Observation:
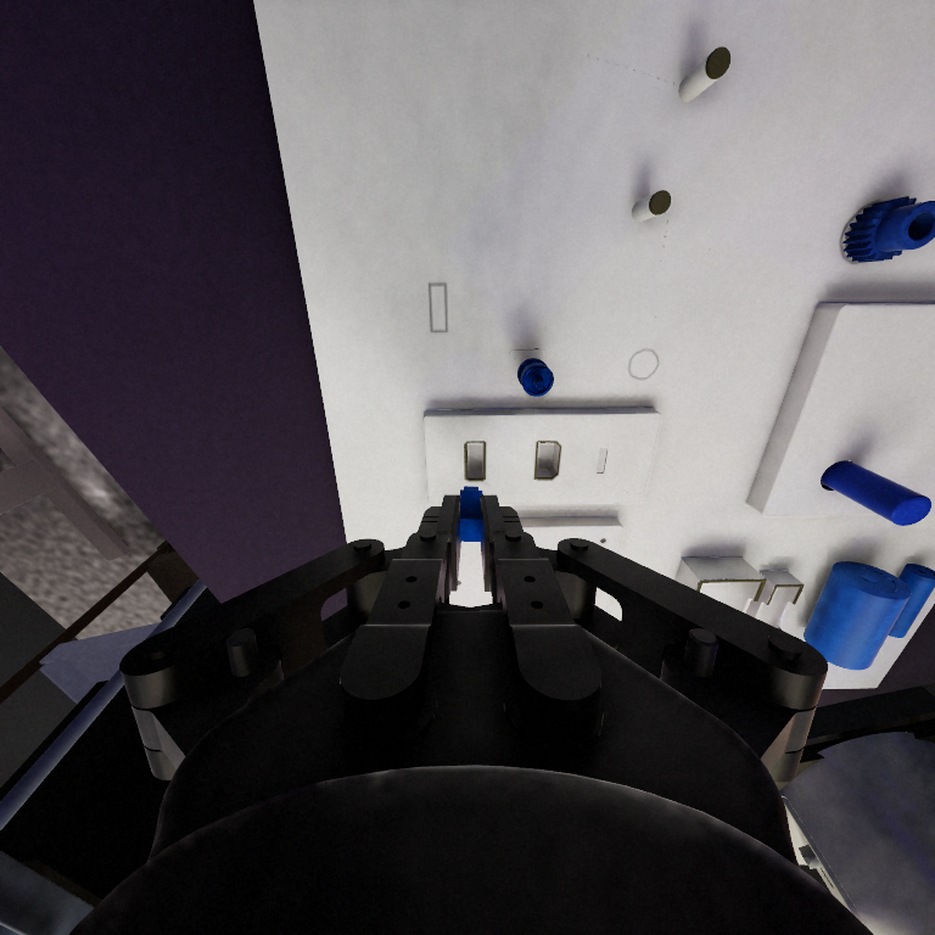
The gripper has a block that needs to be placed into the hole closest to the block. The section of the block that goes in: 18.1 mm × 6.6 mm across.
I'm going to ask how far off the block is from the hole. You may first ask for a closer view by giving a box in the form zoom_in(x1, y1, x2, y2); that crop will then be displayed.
zoom_in(370, 400, 560, 590)
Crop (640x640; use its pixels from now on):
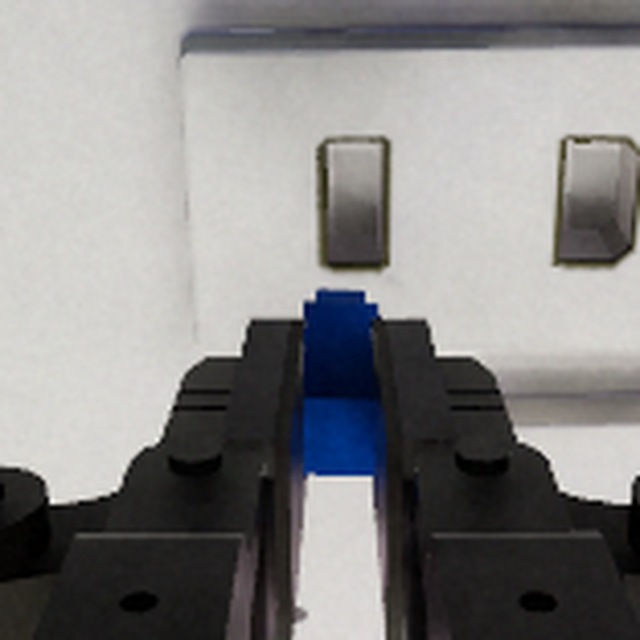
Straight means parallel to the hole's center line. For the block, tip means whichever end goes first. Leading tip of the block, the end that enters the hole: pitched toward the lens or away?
Away
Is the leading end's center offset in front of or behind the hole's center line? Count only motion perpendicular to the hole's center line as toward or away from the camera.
Behind
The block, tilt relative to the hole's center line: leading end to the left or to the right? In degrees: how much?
0 degrees
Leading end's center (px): (341, 351)
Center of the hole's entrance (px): (355, 205)
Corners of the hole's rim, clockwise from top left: (325, 143), (383, 142), (383, 264), (327, 265)
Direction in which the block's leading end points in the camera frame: [0.00, -0.28, 0.96]
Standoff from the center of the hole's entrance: 29.8 mm
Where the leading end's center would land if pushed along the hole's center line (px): (336, 251)
